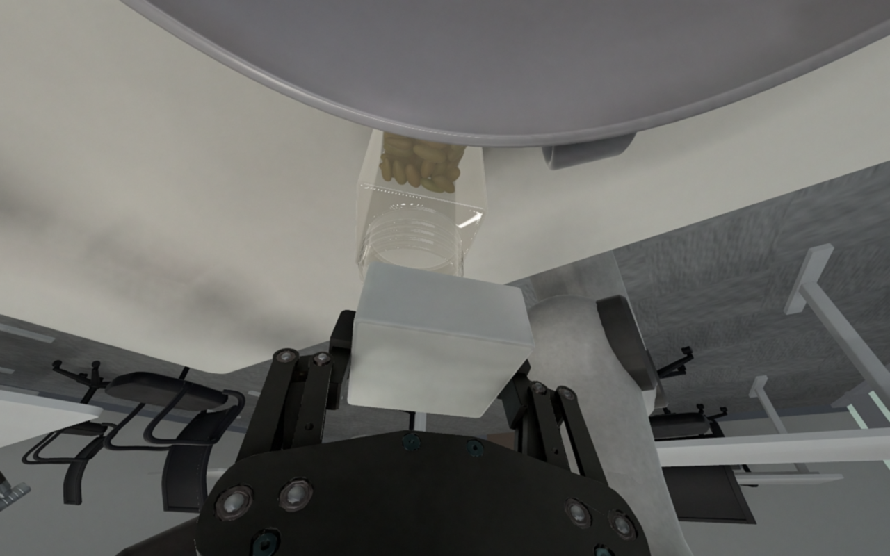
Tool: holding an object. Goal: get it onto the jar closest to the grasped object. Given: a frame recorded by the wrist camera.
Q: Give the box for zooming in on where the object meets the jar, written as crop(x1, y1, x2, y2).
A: crop(320, 190, 590, 460)
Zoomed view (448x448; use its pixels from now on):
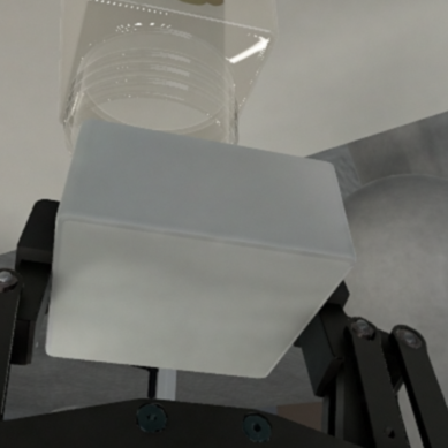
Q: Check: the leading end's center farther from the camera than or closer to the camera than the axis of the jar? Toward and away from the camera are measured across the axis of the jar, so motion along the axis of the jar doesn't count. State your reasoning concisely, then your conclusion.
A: Leading end at (186, 220), jar at (150, 150)
Gap along the axis ≈ 18.8 mm
Pushed straight on, it lands at (189, 158)
Its miss has a component of 5.7 px farther from the camera
Scale that way ≈ 2.09 px/mm
Offset = 5.7 / 2.09 = 2.7 mm
=> Farther
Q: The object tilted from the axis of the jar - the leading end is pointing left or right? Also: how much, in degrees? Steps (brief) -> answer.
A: Leading end at (186, 220)
20 mm back along its center line: (183, 290)
If it were straight, that would be at (182, 297)
The difference has a component of 0.2 px right
At about 4.38 px/mm, that's 0.2 / 4.38 = 0.0 mm
Its tail end leans asin(0.0 / 20) = 0° that way
=> 0°
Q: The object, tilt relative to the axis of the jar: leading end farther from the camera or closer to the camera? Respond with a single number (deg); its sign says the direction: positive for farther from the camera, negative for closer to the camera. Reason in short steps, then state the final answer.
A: Leading end at (186, 220)
20 mm back along its center line: (183, 290)
If it were straight, that would be at (182, 297)
The difference has a component of 5.8 px closer to the camera
At about 1.55 px/mm, that's 5.8 / 1.55 = 3.7 mm
Its tail end leans asin(3.7 / 20) = 11° that way, so its leading end points farther from the camera
=> 11
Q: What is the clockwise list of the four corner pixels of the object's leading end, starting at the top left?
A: (81, 115), (337, 162), (258, 292), (64, 266)
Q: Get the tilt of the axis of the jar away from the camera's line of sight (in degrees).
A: 55
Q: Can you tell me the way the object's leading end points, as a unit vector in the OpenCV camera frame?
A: [0.00, -0.69, 0.72]
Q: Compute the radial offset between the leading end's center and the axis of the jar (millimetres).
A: 11.0
